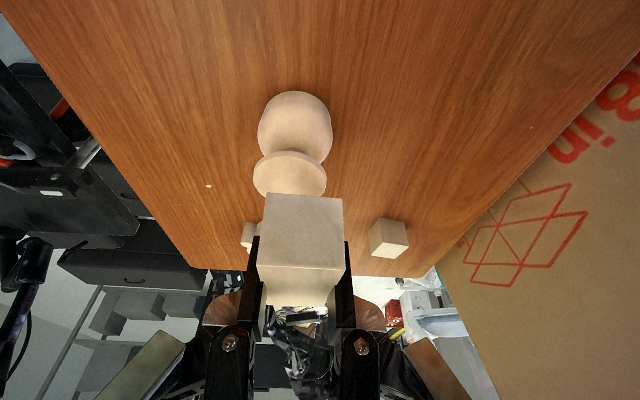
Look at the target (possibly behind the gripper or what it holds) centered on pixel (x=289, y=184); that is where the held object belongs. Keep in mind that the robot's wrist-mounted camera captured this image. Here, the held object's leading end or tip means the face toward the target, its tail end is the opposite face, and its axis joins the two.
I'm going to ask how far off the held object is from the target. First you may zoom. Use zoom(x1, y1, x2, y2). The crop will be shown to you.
zoom(180, 80, 430, 330)
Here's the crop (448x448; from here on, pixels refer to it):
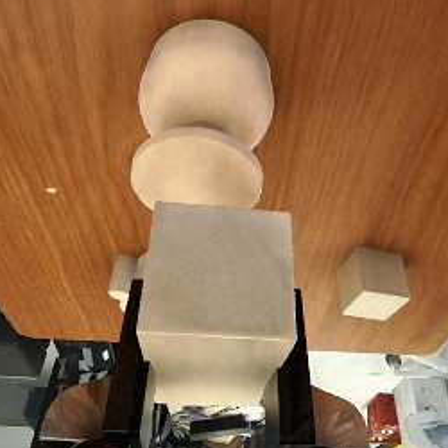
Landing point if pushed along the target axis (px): [222, 184]
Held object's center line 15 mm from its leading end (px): [212, 322]
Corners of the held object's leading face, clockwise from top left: [155, 200], [291, 211], [256, 313], [165, 308]
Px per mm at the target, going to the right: 3.3
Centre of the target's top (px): [196, 186]
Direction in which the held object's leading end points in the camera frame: [0.02, -0.84, 0.55]
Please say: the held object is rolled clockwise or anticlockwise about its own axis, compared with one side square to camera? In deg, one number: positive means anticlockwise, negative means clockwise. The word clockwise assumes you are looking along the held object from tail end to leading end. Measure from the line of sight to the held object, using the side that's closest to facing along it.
-1
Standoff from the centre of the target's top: 30.3 mm
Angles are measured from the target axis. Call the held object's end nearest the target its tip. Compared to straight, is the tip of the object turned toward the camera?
Yes
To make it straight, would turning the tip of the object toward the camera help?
No
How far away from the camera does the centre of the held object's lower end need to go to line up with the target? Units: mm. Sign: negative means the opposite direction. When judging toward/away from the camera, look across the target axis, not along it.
2.1
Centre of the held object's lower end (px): [216, 268]
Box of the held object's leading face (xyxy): [155, 200, 291, 313]
